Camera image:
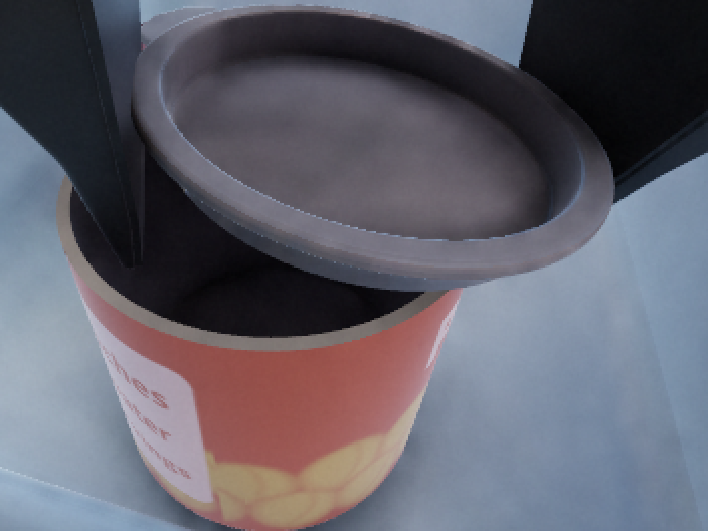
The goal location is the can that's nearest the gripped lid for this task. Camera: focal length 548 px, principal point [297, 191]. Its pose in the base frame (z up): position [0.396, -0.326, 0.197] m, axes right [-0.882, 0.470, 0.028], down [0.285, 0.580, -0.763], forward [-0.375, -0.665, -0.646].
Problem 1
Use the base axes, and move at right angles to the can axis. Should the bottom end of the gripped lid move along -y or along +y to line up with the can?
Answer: -y
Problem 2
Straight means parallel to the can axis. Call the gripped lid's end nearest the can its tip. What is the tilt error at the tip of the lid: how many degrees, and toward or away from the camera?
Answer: 2° toward the camera
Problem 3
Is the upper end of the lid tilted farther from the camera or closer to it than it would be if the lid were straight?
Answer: farther
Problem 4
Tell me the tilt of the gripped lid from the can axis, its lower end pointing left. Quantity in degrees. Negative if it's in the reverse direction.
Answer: +8
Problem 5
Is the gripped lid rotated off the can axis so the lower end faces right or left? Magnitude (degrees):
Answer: Left, 8°
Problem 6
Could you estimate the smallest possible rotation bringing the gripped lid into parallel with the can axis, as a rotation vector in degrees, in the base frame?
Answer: [2, 8, 0]
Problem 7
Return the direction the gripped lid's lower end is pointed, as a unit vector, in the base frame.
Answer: [0.14, -0.04, -0.99]
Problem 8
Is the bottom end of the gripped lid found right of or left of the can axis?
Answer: Right
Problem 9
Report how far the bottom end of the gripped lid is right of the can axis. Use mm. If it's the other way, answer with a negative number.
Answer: +13
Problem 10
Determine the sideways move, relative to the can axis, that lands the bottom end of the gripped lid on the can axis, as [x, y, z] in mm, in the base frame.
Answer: [12.6, -3.7, 0.0]
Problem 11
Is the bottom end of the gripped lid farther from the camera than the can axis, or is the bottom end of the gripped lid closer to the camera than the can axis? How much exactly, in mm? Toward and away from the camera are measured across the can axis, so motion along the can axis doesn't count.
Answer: Farther, 4 mm
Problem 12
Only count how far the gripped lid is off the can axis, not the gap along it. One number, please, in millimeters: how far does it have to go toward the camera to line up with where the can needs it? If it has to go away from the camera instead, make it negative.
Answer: +4 mm
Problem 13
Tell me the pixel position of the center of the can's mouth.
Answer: [273, 176]
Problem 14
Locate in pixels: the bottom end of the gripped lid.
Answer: [360, 144]
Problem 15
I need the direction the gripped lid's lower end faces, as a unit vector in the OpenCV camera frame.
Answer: [-0.17, 0.77, 0.61]
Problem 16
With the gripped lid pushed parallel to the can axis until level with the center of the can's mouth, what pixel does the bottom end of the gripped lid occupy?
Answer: [357, 167]
